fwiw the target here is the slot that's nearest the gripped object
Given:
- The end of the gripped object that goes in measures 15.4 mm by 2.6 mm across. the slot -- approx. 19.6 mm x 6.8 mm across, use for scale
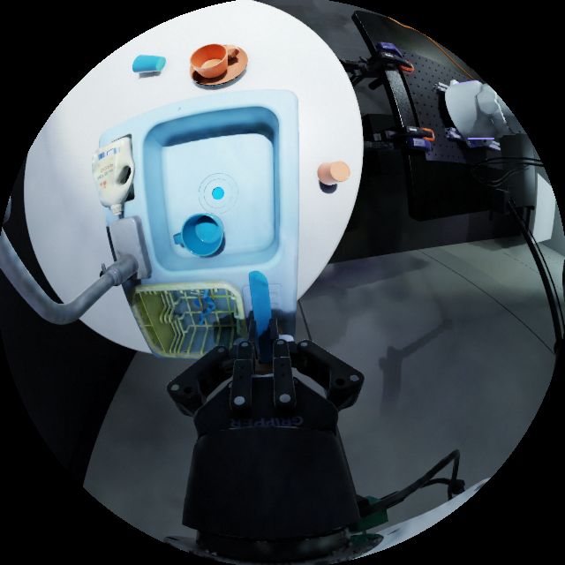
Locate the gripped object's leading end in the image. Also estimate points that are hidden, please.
(267, 362)
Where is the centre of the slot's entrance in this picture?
(267, 361)
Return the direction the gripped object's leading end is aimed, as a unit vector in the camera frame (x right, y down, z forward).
[0.06, 0.95, 0.30]
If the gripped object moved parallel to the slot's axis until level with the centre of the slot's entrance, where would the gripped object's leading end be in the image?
(267, 363)
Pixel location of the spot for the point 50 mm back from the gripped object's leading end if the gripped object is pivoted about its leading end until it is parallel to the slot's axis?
(262, 328)
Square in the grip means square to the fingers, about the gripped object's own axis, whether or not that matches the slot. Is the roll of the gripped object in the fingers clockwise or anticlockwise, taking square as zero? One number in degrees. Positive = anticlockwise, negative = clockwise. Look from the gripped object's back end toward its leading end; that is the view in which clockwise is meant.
19
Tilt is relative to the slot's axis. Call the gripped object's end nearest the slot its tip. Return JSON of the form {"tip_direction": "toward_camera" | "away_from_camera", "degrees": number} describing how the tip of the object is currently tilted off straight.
{"tip_direction": "toward_camera", "degrees": 9}
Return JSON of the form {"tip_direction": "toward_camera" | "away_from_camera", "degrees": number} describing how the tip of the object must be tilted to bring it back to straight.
{"tip_direction": "away_from_camera", "degrees": 9}
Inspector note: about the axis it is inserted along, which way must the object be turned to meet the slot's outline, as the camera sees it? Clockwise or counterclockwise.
clockwise
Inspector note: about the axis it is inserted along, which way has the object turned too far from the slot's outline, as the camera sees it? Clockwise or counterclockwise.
counterclockwise
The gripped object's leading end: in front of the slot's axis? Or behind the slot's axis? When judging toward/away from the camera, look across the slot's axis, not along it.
In front
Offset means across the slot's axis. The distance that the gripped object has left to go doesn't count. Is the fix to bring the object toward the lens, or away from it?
Away from the lens, 4 mm.
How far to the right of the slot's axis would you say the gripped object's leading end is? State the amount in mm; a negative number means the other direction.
0
